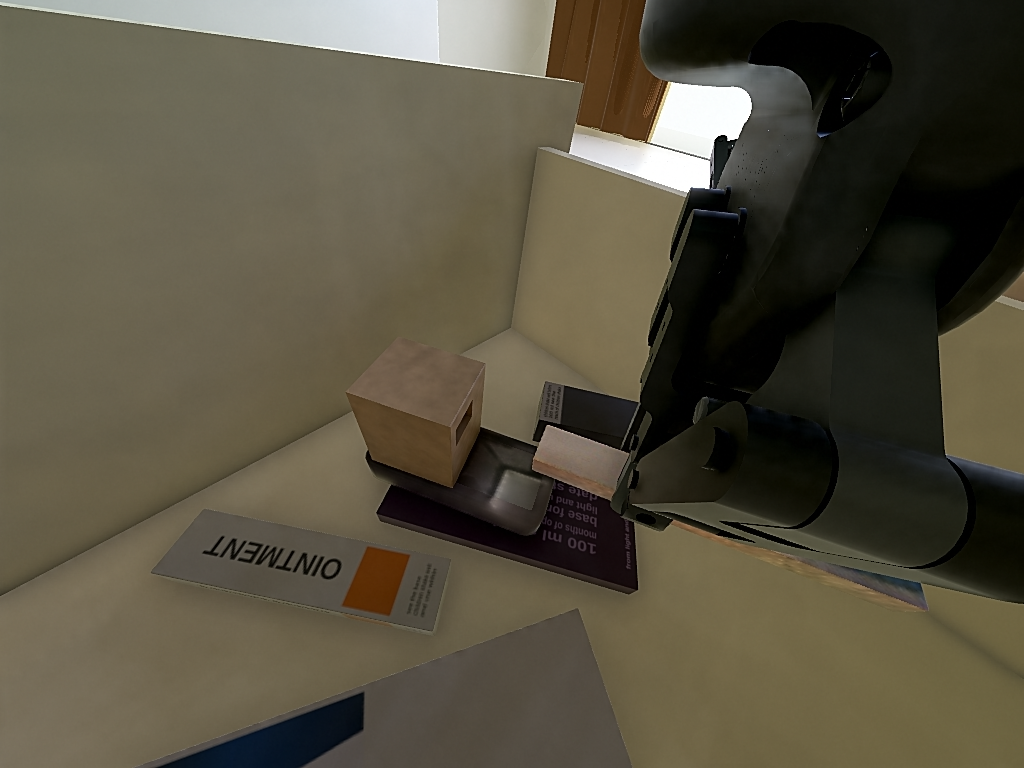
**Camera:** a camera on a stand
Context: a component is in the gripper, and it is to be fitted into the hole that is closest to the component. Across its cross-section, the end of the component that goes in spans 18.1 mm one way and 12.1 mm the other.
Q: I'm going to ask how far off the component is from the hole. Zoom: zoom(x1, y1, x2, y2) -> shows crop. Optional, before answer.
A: zoom(390, 330, 650, 590)
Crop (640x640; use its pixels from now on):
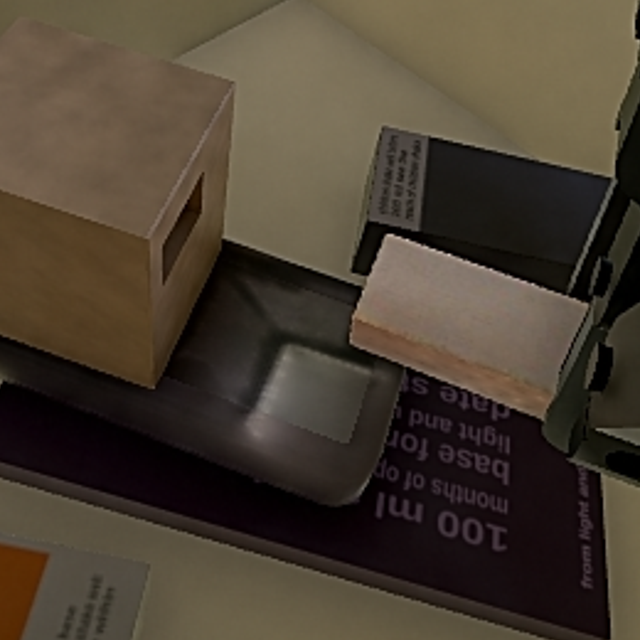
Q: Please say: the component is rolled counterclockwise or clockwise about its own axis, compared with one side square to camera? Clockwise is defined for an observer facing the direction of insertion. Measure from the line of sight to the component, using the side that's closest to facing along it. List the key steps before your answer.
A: Across its leading end, its midline runs from (349, 331) to (384, 246)
Square to the camera, that would run from (350, 336) to (384, 240)
So it's rolled about 25° clockwise
Final answer: Clockwise
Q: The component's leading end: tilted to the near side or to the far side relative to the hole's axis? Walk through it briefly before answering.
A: If it were straight, the component would be seen about 91° from end-on
It's seen about 85° from end-on
Its rear end leans 91 - 85 = 6° to the near side, so its leading end points to the far side
Final answer: Far side
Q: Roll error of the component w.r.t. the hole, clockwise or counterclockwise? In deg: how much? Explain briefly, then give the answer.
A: Across its leading end, its midline runs from (349, 331) to (384, 246)
Matched to the hole, that would run from (350, 328) to (383, 250)
So it's rolled about 9° counterclockwise
Final answer: Counterclockwise, 9 degrees
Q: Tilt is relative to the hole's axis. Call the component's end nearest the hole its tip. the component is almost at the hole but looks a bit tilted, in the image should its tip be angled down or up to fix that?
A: its tip should be angled down.
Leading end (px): (367, 287)
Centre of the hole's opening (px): (183, 228)
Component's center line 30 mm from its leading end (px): (532, 350)
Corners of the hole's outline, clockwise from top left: (203, 170), (201, 211), (162, 287), (161, 247)
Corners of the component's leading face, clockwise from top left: (387, 230), (381, 261), (348, 345), (351, 317)
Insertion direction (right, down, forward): [-0.95, -0.30, 0.12]
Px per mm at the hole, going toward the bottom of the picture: 5.5
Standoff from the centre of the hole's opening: 35.6 mm
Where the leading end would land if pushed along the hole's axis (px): (183, 226)
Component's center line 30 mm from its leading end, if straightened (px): (531, 342)
